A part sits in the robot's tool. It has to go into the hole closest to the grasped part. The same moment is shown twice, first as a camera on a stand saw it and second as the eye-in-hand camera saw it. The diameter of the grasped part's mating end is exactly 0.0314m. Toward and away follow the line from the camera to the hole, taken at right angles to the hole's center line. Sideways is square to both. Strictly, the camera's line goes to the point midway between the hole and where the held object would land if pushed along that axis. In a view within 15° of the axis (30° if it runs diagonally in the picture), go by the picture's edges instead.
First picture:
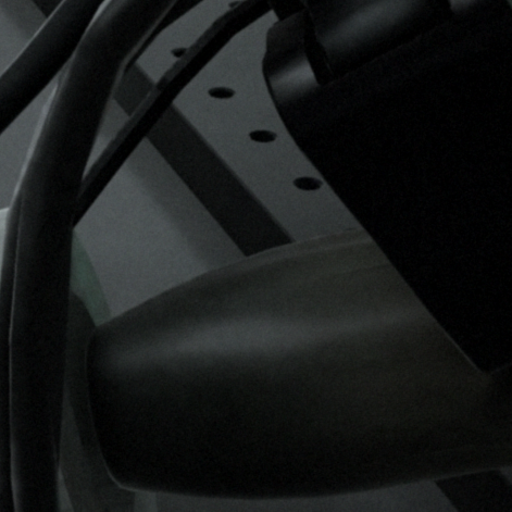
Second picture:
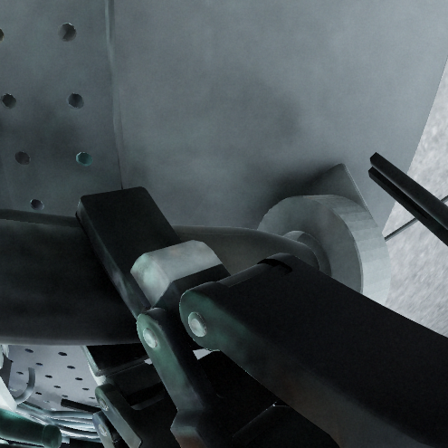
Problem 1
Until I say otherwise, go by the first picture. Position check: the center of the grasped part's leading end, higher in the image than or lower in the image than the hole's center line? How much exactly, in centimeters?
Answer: Lower, 0.05 cm
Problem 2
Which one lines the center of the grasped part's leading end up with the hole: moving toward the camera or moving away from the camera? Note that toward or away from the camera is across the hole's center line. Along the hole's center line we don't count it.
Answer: Away
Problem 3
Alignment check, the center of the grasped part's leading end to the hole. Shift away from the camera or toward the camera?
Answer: Away
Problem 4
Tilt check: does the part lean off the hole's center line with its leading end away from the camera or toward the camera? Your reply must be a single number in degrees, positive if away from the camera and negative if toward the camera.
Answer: 0
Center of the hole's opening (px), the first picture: (98, 407)
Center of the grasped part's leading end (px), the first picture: (103, 409)
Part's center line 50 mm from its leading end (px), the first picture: (425, 348)
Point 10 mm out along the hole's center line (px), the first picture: (160, 391)
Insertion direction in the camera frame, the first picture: [-0.96, 0.25, 0.12]
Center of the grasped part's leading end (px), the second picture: (300, 272)
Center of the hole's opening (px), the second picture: (298, 273)
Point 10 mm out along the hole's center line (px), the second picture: (280, 277)
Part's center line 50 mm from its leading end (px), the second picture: (194, 280)
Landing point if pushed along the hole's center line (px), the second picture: (302, 271)
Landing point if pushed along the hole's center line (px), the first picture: (95, 411)
